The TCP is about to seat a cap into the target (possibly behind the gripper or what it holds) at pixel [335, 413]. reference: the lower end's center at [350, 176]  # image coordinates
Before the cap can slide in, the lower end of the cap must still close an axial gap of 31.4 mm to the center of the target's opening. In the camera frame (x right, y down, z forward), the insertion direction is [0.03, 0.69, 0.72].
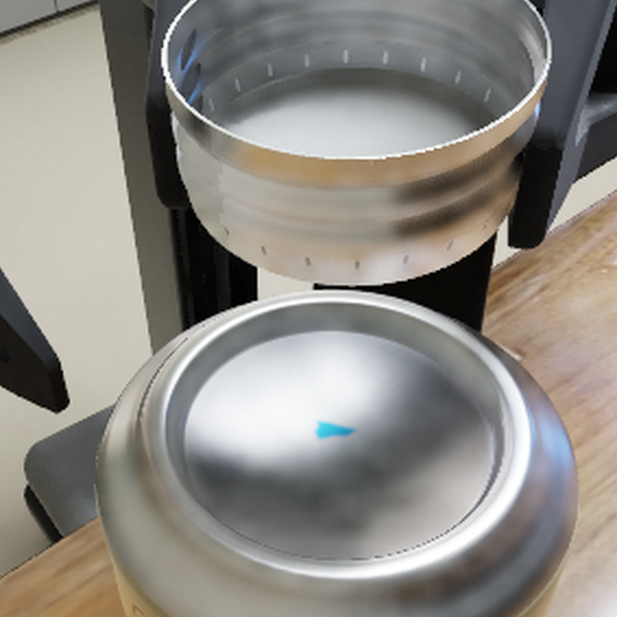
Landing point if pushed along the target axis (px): [339, 369]
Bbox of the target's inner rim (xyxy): [169, 302, 506, 556]
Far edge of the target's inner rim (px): [341, 301]
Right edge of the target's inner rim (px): [507, 423]

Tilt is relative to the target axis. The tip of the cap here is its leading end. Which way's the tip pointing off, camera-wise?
Away from the camera.

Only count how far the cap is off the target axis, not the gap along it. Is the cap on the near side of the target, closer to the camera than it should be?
No
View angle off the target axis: 41.9°
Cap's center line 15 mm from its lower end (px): [352, 57]
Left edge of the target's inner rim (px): [168, 404]

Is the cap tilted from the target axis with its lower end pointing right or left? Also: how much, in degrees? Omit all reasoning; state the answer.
Right, 1.3°
